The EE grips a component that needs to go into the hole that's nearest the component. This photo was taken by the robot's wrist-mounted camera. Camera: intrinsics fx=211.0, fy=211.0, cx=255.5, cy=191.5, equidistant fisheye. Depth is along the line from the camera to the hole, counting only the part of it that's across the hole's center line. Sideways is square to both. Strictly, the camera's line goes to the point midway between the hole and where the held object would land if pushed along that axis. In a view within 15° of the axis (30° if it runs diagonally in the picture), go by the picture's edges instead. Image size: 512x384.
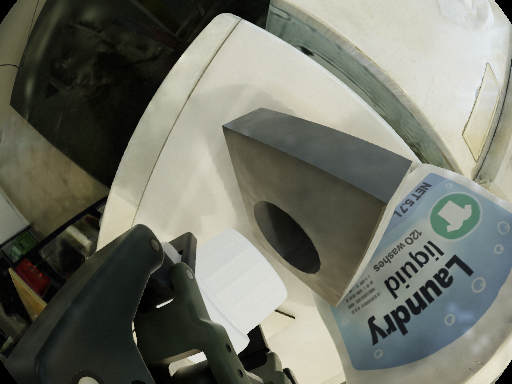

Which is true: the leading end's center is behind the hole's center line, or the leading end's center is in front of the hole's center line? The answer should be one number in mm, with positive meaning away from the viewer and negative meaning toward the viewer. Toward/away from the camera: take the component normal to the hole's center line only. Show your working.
Leading end at (256, 263), hole at (284, 239)
Gap along the axis ≈ 22.6 mm
Pushed straight in, it lands at (282, 241)
Its miss has a component of 2.6 px away from the viewer
Scale that way ≈ 0.54 px/mm
Offset = 2.6 / 0.54 = 4.8 mm
Answer: 4.8
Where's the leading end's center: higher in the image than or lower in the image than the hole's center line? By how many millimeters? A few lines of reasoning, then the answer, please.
Leading end at (256, 263), hole at (284, 239)
Gap along the axis ≈ 22.6 mm
Pushed straight in, it lands at (282, 241)
Its miss has a component of 0.2 px toward the bottom of the picture
Scale that way ≈ 1.52 px/mm
Offset = 0.2 / 1.52 = 0.1 mm
Answer: Lower, 0.1 mm
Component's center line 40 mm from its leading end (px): (206, 302)
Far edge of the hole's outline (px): (273, 248)
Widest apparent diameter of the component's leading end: 90 px
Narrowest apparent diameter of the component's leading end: 18 px
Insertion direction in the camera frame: [0.75, -0.53, 0.39]
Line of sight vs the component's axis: 79 degrees
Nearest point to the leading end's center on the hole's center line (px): (257, 262)
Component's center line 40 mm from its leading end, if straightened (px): (206, 302)
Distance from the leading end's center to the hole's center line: 4.8 mm
